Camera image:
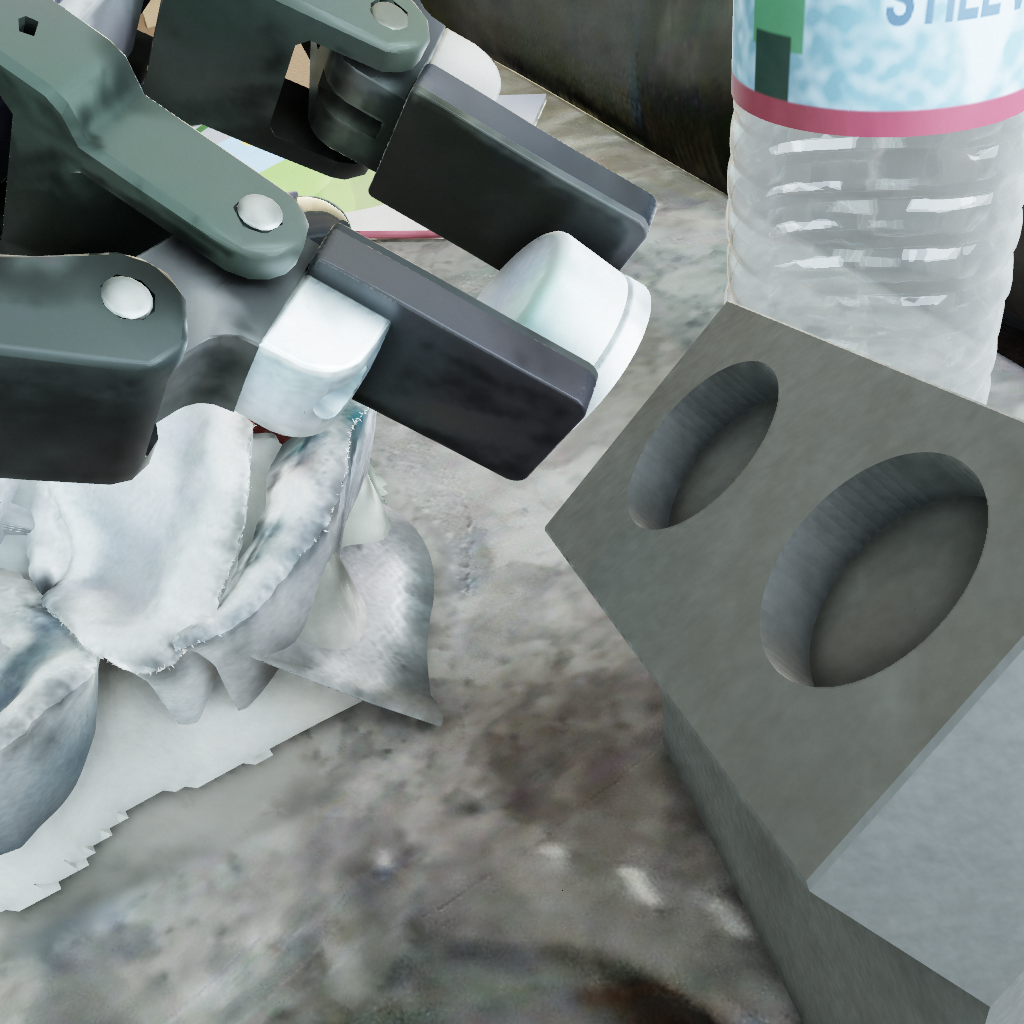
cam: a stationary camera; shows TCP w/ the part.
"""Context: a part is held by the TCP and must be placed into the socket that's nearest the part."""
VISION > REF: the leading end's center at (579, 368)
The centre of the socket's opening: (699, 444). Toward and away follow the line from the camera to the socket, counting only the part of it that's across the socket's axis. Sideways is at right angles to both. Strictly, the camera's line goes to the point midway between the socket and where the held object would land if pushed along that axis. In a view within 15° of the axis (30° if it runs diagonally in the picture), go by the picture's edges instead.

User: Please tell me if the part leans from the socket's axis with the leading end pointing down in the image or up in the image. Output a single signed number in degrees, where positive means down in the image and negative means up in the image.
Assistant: -1

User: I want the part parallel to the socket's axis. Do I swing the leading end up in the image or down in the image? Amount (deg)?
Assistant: 1° down

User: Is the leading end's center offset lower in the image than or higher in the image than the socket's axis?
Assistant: lower

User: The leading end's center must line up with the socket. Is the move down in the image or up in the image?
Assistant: up

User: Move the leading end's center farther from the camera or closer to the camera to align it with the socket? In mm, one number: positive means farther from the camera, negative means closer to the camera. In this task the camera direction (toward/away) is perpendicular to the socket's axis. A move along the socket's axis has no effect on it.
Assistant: -2
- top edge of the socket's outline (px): (765, 363)
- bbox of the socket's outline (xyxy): [627, 361, 778, 529]
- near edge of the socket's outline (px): (739, 475)
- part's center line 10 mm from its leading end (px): (526, 326)
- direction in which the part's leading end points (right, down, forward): [0.76, 0.53, 0.38]
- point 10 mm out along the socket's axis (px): (651, 404)

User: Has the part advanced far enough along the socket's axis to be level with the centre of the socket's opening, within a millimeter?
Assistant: no
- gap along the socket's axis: 21 mm
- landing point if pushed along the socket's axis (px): (684, 452)
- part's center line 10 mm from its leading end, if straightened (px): (526, 325)
